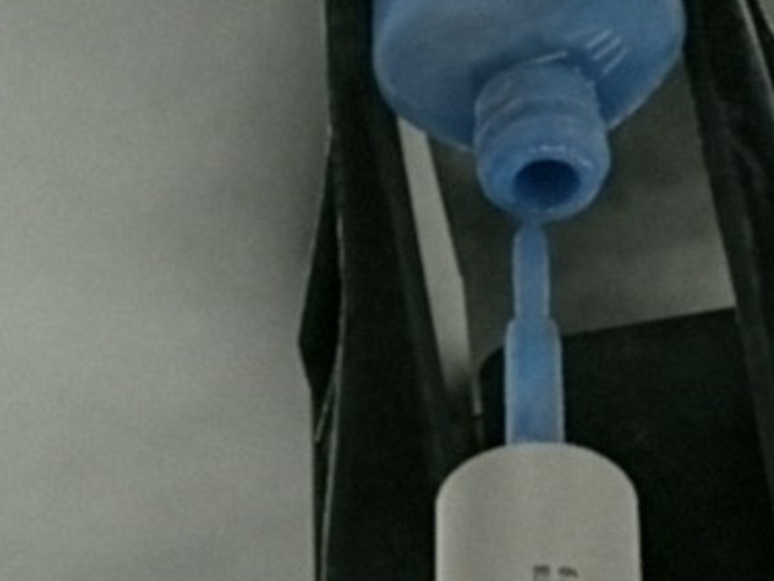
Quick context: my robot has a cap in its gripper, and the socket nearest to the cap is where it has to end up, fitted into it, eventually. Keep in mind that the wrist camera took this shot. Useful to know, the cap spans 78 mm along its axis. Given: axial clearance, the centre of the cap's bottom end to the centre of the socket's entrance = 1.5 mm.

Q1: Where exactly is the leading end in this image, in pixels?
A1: (530, 227)
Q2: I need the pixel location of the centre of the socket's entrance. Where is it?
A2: (546, 183)
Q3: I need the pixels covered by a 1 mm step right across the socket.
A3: 10.5
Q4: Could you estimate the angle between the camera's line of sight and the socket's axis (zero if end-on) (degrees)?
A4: 46°
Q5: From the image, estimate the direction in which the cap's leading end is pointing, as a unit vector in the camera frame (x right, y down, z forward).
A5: [-0.01, -0.73, 0.68]
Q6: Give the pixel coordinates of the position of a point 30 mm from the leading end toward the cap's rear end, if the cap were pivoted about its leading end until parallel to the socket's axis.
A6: (563, 481)
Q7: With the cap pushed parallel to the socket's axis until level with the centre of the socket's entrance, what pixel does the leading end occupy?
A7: (528, 216)
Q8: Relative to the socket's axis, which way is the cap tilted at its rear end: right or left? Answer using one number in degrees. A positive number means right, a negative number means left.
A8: -4
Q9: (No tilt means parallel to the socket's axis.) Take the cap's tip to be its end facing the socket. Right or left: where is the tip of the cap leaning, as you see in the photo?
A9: right
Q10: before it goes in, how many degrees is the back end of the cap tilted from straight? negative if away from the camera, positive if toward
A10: +5°
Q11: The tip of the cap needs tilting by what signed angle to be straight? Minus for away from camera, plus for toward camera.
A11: +5°
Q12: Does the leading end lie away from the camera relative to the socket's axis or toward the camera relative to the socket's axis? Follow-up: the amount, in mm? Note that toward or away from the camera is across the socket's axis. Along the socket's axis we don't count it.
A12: away, 4.1 mm
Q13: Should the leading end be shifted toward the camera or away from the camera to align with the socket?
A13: toward
